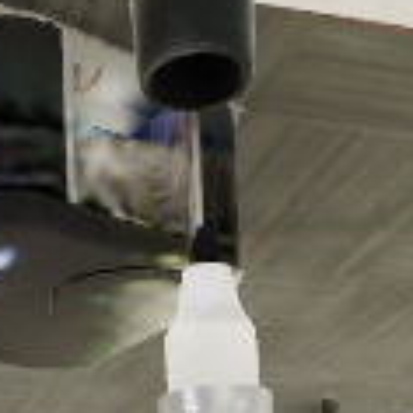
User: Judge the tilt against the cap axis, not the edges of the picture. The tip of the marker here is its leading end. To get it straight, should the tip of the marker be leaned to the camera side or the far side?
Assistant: Lean it 6.0° to the far side.

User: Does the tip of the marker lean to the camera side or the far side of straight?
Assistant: It leans to the camera side, by 6.0°.

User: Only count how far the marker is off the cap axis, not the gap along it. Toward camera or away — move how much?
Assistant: 2 mm toward the camera.
